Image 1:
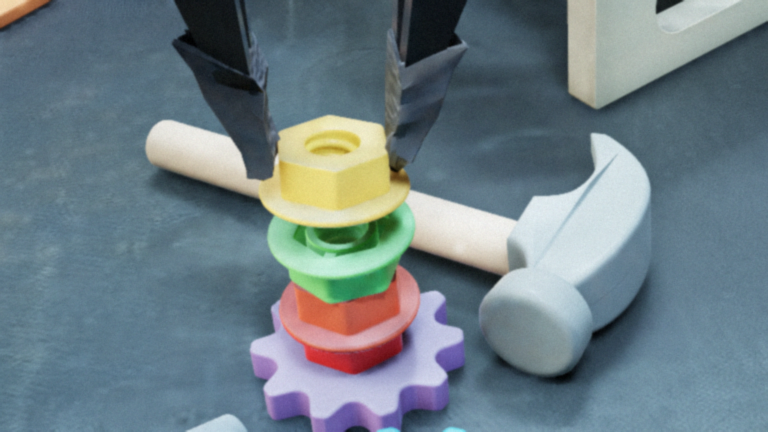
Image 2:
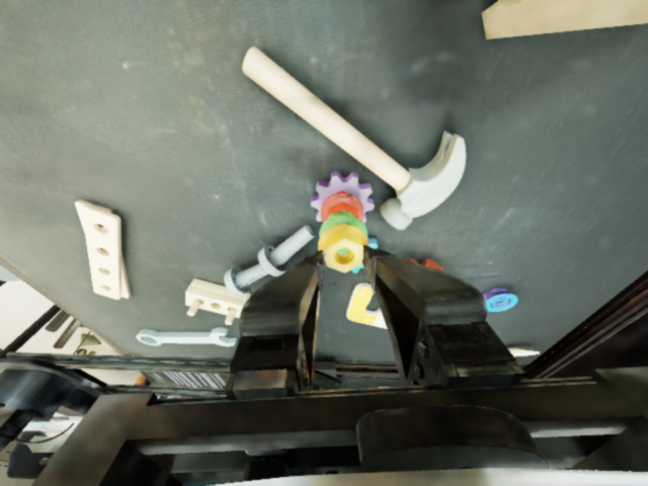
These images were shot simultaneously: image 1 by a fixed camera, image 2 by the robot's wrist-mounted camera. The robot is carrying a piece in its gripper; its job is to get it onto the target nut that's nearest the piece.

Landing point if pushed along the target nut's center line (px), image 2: (342, 236)
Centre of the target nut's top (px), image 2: (343, 235)
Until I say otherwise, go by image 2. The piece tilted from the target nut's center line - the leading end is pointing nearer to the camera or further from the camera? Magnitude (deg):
Further, 7.6°
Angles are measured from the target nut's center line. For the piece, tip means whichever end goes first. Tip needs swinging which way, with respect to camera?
Toward the camera.
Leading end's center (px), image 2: (342, 246)
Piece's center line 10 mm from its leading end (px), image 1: (332, 151)
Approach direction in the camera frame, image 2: [0.05, -0.64, 0.76]
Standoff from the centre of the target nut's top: 11 mm
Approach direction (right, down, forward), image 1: [0.08, 0.78, 0.62]
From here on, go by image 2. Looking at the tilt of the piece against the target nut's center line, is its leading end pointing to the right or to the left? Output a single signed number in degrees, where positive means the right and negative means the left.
-3.9
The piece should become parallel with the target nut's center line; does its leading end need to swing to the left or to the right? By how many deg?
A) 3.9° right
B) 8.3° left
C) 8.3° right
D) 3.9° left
A
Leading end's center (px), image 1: (334, 190)
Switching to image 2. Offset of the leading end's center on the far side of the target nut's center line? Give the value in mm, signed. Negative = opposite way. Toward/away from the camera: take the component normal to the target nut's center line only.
0
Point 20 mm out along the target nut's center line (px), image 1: (331, 156)
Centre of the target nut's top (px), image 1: (340, 225)
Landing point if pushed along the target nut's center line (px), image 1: (339, 226)
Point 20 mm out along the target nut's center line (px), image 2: (343, 254)
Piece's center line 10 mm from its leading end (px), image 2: (344, 254)
